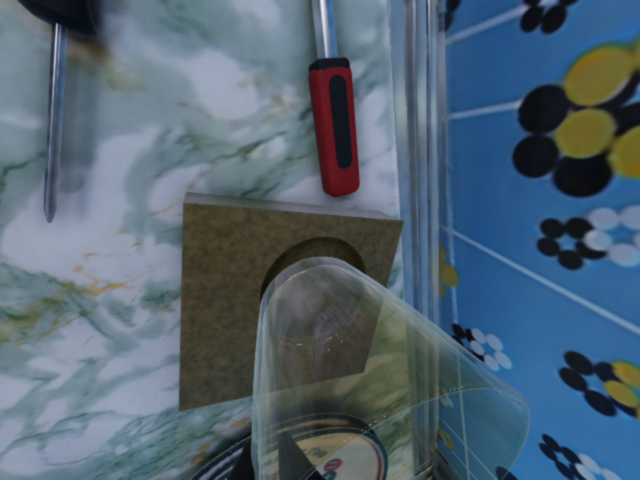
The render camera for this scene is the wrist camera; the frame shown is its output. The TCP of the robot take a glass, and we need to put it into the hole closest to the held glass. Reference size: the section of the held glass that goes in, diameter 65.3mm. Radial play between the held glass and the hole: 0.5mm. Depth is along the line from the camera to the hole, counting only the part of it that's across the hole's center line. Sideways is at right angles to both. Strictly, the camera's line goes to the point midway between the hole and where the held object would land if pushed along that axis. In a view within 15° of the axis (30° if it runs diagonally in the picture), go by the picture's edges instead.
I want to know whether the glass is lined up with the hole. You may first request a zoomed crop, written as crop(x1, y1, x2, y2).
crop(120, 100, 500, 480)
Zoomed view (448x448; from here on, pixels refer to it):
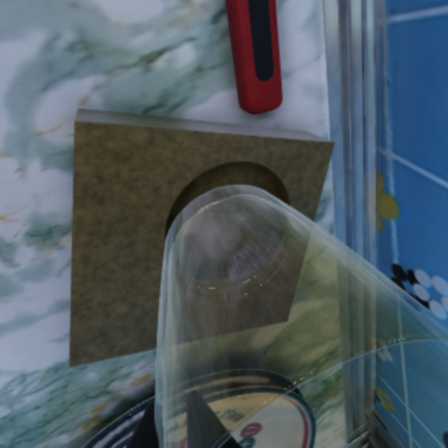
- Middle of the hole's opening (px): x=232, y=224
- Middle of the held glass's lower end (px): x=228, y=239
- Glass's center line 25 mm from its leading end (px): x=245, y=274
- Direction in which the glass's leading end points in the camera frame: [-0.30, -0.37, 0.88]
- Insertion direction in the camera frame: [-0.39, -0.32, 0.86]
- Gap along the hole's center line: 4.2 mm
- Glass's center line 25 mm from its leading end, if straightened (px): x=250, y=271
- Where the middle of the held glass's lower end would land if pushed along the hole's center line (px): x=225, y=235
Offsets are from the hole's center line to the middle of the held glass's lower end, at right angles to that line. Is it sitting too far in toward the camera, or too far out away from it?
Too far out away from it
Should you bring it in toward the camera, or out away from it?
In toward the camera
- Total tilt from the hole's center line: 6.0°
